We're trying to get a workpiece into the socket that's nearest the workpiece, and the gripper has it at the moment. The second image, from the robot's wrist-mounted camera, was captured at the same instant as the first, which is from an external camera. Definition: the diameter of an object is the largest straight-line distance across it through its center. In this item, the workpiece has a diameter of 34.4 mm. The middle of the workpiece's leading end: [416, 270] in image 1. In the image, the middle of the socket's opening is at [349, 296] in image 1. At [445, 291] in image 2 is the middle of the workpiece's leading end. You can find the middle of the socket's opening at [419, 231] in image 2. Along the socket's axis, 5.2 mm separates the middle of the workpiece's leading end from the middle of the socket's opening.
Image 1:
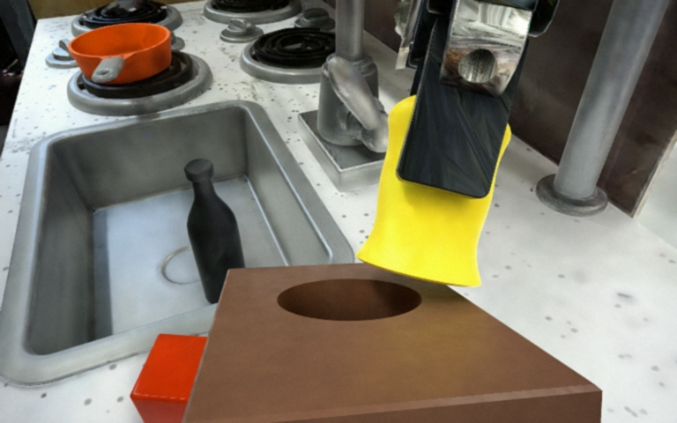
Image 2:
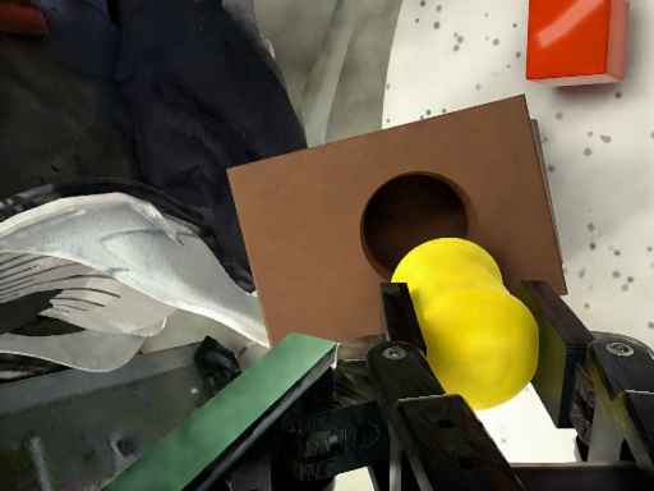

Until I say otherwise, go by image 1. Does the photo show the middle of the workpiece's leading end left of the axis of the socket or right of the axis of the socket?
right
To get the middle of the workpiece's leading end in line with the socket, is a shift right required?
no
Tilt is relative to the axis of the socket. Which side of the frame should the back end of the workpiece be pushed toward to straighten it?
Left
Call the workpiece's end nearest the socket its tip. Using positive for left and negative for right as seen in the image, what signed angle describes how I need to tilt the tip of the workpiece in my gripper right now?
-12°
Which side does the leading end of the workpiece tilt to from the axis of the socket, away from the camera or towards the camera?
towards
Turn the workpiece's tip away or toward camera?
away
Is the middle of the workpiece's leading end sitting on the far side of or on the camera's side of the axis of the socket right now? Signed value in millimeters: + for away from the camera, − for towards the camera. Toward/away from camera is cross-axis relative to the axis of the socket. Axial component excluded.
8.5
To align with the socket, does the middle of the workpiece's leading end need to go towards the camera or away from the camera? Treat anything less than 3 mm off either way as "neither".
towards
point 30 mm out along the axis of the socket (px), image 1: [348, 181]
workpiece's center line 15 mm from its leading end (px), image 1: [428, 216]
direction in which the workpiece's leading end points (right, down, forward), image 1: [-0.21, 0.98, 0.03]
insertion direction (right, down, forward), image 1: [0.01, 0.99, 0.11]
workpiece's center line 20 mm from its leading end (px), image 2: [458, 317]
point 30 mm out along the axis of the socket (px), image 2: [424, 237]
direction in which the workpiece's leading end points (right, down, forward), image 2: [0.01, -0.29, 0.96]
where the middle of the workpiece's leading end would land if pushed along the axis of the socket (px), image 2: [444, 288]
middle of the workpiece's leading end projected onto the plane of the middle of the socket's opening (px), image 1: [416, 289]
